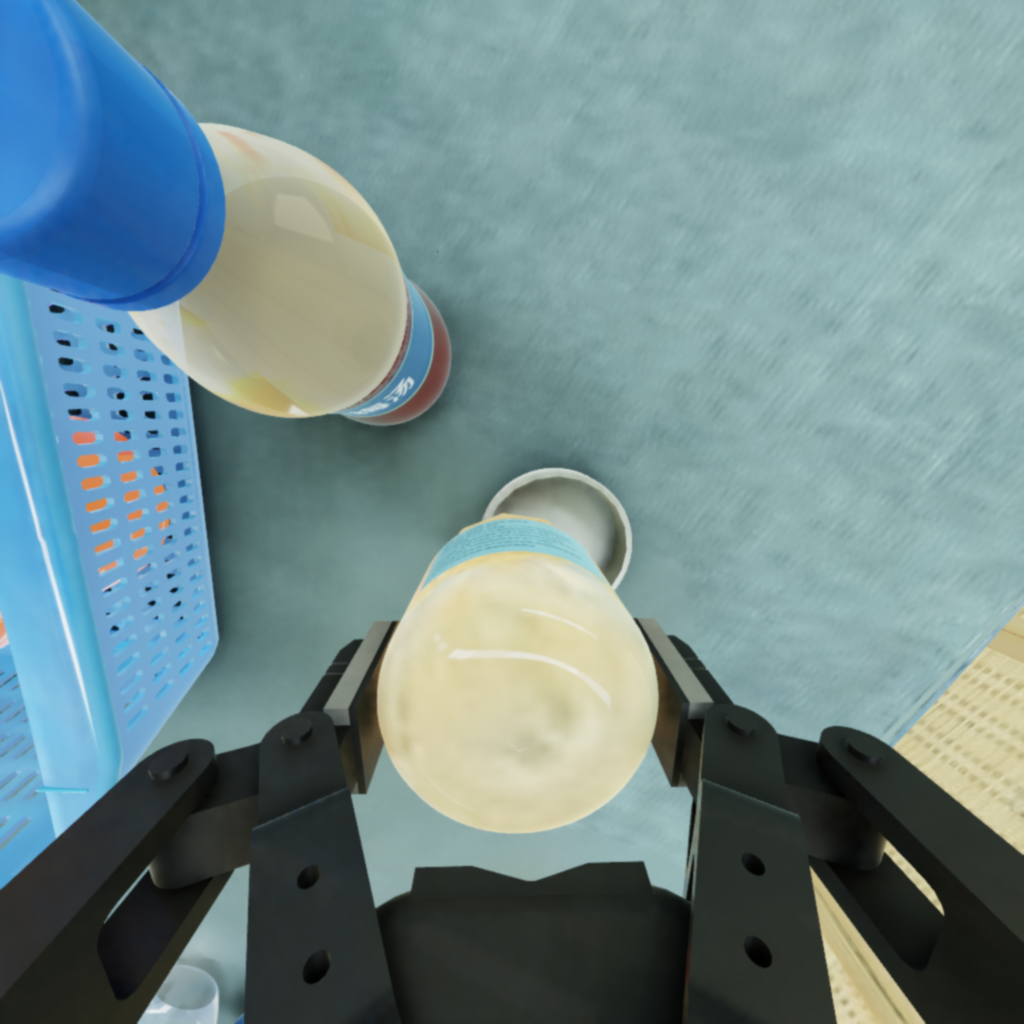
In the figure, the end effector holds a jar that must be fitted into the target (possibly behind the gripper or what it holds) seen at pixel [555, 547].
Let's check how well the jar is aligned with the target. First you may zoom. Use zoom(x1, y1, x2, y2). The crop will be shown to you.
zoom(250, 390, 700, 840)
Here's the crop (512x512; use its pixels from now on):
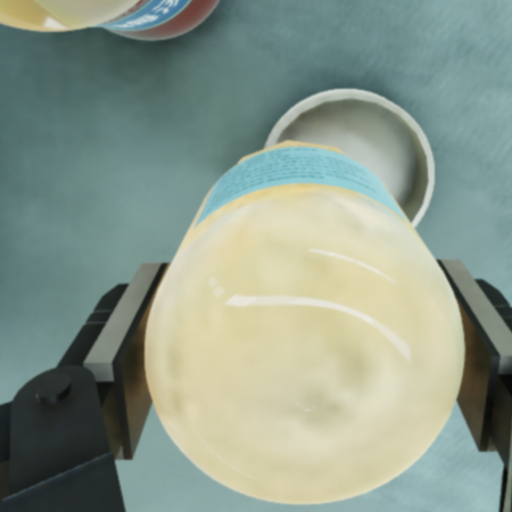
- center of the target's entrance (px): (347, 179)
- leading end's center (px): (298, 228)
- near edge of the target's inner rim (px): (330, 99)
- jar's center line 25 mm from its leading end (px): (300, 263)
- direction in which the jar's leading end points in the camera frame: [-0.02, -0.21, 0.98]
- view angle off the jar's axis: 23.4°
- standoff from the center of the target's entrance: 24.4 mm
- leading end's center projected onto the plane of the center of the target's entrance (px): (296, 204)
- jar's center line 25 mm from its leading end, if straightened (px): (299, 262)
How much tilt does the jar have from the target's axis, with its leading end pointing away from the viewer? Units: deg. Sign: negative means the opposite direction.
-0.5
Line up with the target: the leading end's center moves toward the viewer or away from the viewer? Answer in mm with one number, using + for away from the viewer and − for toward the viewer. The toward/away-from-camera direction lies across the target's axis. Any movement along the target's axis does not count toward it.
-5.8
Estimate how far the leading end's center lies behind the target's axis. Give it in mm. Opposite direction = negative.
+5.8
